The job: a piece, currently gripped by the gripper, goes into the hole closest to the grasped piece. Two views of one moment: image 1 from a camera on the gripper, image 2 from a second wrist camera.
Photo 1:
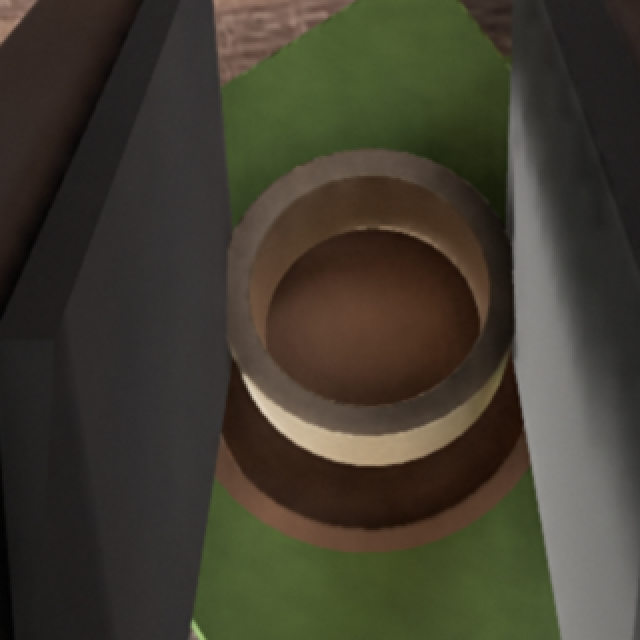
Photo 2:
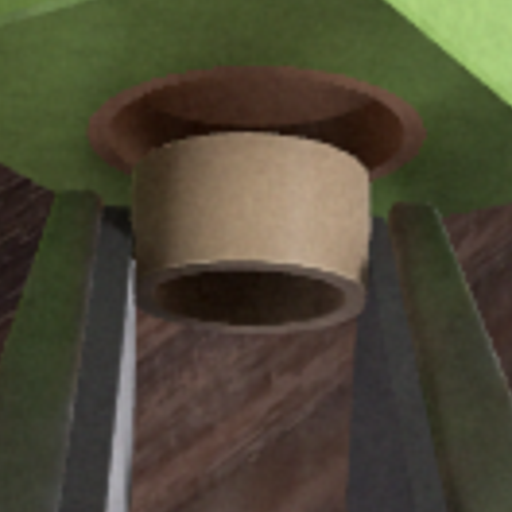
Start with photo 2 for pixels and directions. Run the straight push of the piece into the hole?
Yes. It's lined up and straight, so guide it straight in.
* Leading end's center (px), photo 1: x=372, y=331
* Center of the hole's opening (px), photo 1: x=368, y=361
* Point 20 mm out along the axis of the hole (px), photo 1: x=358, y=290
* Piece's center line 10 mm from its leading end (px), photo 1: x=369, y=292
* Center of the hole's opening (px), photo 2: x=255, y=137
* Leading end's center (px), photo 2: x=249, y=175
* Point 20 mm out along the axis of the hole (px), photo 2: x=257, y=366
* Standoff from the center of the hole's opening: 2.9 mm
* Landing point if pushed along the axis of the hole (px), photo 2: x=249, y=144
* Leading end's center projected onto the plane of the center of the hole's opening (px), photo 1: x=374, y=340
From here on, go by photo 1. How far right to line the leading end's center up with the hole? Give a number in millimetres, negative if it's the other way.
-0.4
